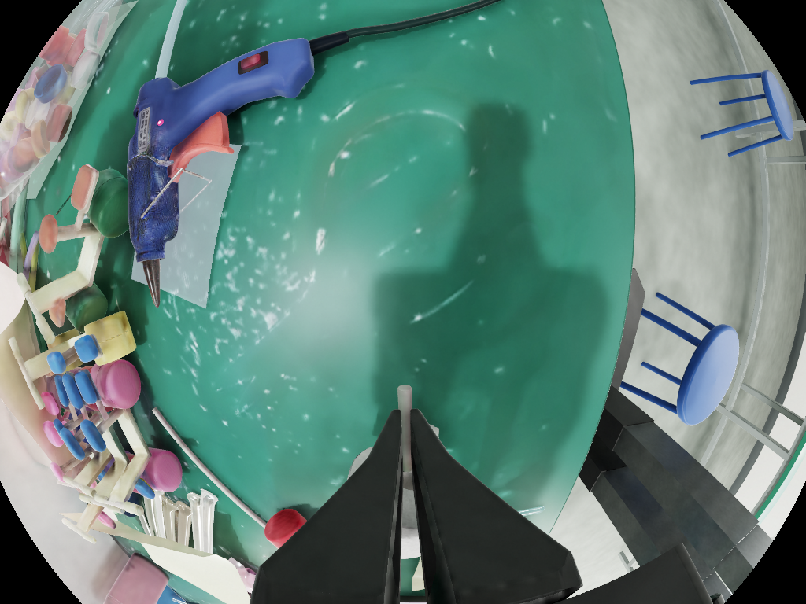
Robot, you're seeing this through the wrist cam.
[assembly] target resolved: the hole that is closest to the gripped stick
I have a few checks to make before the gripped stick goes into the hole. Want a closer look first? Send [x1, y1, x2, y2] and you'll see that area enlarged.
[360, 400, 480, 520]
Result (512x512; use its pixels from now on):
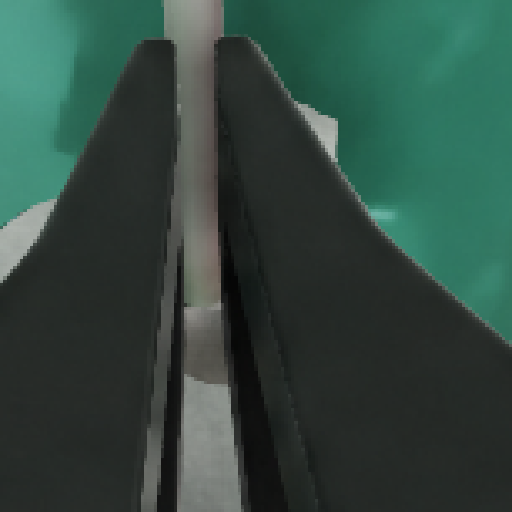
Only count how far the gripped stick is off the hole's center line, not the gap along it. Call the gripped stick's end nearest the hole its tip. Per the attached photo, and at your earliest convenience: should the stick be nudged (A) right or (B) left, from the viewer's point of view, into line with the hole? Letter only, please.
A
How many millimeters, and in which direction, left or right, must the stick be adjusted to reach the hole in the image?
3 mm, right
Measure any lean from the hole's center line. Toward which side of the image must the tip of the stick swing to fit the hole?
Left
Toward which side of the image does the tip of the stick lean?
Right
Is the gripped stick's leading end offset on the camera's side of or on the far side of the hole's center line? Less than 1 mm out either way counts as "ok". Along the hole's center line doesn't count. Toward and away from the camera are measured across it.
Camera's side
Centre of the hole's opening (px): (212, 345)
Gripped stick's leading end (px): (201, 292)
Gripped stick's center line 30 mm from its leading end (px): (193, 26)
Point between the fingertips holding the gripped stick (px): (195, 89)
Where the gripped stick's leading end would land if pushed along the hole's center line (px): (176, 352)
